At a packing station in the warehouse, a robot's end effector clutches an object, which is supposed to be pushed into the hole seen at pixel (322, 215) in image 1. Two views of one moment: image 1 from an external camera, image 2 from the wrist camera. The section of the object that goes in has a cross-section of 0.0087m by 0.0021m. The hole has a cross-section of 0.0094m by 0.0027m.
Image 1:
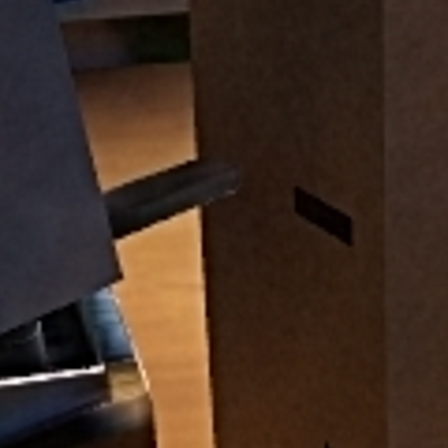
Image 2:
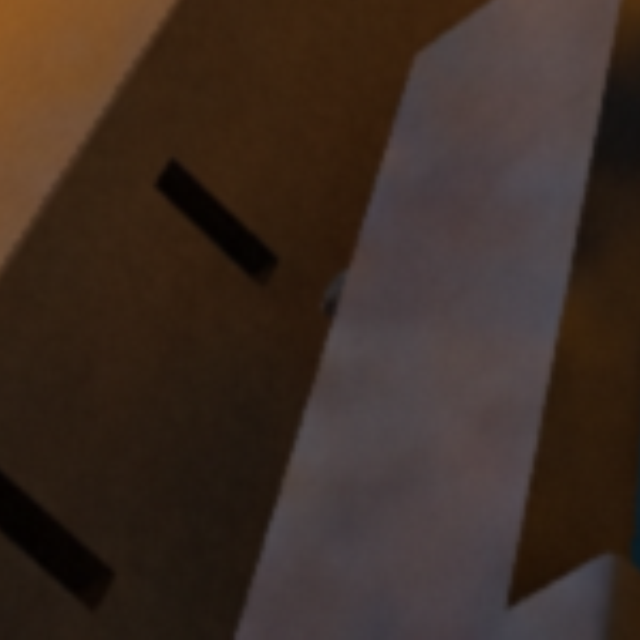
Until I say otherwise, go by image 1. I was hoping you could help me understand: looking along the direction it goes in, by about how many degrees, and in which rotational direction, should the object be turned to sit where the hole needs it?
5° clockwise

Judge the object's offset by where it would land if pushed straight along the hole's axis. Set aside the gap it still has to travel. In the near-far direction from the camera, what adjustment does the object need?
Move it nearer the camera.

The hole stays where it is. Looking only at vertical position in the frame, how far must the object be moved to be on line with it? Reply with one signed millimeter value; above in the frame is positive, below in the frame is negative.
-6.1 mm

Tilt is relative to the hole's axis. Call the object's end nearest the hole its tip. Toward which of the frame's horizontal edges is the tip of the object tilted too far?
Toward the top edge

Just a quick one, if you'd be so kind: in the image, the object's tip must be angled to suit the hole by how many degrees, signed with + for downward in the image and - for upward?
+6°
